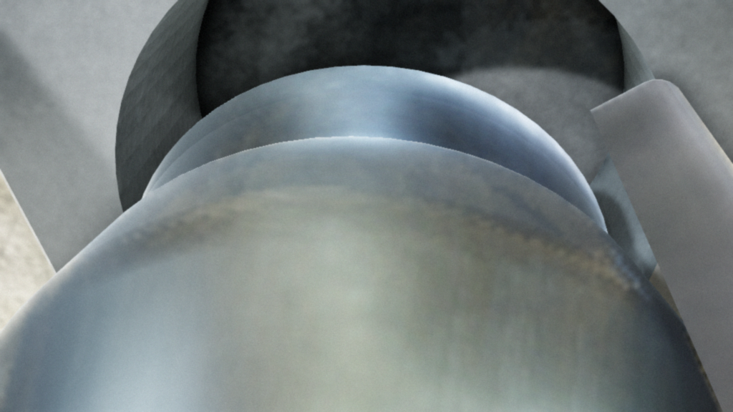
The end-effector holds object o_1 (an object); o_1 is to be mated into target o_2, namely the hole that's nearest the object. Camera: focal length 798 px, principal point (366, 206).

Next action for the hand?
Tilt the object's tail end 3.3° to the left, pivoting on its leading end. Shift the object 0.8 cm nearer to the camera. Then push it straight in.
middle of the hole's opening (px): (386, 206)
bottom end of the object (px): (368, 290)
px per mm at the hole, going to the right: 10.4
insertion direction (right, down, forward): [0.10, -0.50, 0.86]
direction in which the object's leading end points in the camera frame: [0.05, -0.49, 0.87]
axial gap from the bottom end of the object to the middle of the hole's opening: 0.3 cm
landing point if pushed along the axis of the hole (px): (371, 275)
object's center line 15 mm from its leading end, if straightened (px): (350, 397)
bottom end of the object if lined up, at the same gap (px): (384, 220)
